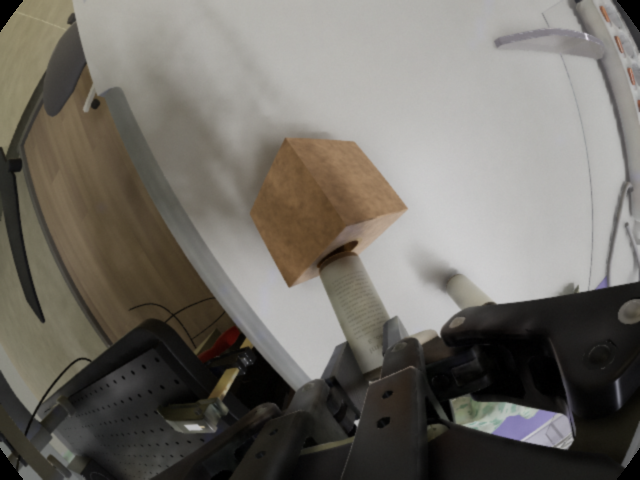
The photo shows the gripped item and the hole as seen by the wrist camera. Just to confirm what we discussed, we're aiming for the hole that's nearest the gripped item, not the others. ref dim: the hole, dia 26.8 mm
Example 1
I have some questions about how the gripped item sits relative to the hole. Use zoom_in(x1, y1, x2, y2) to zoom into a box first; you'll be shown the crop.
zoom_in(270, 210, 440, 380)
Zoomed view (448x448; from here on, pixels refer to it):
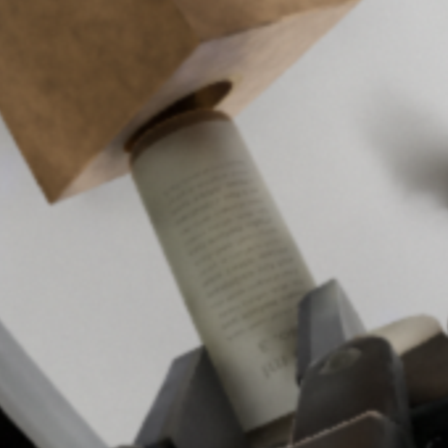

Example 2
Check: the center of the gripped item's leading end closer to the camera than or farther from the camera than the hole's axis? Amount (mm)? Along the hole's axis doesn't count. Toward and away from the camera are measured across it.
Can't tell exactly from this view: probably between 5.0 mm closer and 6.0 mm farther. A closer look or another angle would help.

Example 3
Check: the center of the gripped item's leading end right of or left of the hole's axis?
left

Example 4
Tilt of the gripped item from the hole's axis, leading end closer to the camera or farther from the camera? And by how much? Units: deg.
farther, 14.0 degrees
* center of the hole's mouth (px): (178, 117)
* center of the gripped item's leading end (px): (178, 139)
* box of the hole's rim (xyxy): [123, 80, 232, 152]
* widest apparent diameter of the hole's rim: 129 px
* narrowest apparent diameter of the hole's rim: 28 px
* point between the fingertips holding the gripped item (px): (282, 364)
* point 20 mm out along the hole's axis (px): (229, 199)
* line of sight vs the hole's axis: 77.5 degrees
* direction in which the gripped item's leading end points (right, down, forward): [-0.35, -0.78, 0.51]
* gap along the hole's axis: 3.9 mm
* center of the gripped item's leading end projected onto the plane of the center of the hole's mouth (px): (168, 123)
